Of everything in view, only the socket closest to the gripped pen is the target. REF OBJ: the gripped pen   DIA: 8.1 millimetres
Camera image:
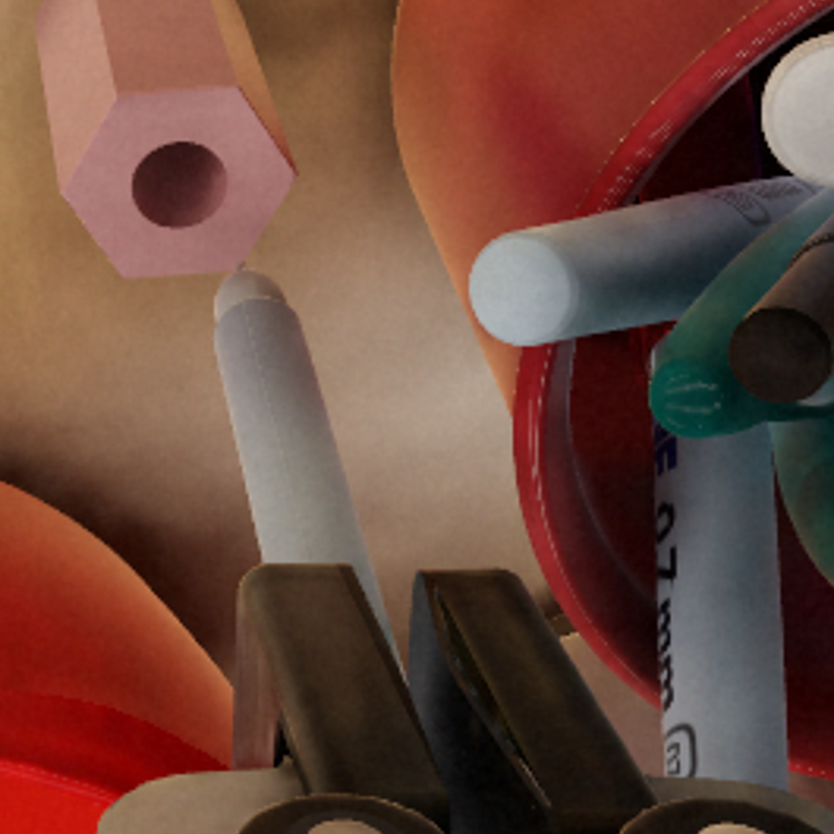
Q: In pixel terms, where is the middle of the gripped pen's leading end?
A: [239, 263]
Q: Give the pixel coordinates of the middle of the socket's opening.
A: [179, 185]
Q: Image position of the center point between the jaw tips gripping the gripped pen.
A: [363, 695]
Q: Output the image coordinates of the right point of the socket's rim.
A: [226, 172]
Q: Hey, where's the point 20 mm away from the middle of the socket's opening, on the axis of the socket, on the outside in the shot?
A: [204, 283]
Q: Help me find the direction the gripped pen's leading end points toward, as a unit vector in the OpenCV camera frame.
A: [0.01, -0.50, 0.87]
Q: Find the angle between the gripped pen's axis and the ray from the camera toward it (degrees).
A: 29°
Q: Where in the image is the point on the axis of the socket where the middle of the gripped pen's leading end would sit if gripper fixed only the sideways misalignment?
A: [183, 202]
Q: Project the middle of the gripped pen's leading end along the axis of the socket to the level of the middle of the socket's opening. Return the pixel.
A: [234, 246]
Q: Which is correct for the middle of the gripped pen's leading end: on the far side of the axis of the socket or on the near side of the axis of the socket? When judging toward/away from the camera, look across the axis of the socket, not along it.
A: Far side
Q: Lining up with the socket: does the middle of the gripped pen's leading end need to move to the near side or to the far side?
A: Near side
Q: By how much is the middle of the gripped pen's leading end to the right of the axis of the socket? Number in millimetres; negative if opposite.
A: 3.6
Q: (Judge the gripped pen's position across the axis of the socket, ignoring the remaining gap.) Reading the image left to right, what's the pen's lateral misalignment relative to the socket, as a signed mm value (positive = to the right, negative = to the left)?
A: +3.6 mm
